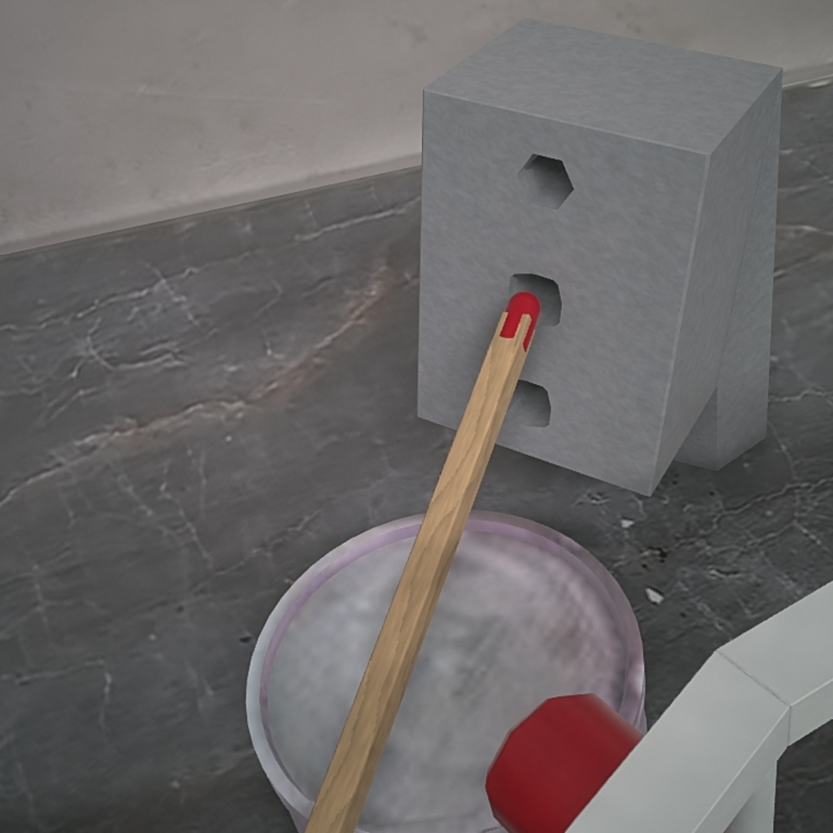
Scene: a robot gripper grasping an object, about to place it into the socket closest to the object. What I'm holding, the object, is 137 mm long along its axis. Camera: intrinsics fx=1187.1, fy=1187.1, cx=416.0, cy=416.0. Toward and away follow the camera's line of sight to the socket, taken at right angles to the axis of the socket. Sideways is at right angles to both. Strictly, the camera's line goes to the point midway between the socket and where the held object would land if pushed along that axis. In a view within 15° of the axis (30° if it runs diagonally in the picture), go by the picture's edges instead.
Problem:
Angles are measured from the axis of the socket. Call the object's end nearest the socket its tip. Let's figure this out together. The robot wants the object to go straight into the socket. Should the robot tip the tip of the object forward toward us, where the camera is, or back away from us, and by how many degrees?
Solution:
Back away from us, 16 degrees.
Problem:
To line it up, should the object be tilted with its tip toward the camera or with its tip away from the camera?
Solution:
Tilt it 16° with its tip away from the camera.
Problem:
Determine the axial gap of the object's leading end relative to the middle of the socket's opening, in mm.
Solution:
1.5
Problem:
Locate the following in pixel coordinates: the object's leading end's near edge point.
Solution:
(535, 289)
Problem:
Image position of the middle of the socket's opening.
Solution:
(534, 300)
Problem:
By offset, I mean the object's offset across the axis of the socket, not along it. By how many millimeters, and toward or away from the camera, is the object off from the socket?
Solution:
1.0 mm toward the camera.
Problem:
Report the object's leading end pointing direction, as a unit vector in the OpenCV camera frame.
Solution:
[0.33, -0.83, 0.45]
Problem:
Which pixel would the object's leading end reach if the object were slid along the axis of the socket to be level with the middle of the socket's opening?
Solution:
(531, 291)
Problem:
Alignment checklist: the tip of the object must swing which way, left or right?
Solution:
right
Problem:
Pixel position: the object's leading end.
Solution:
(528, 295)
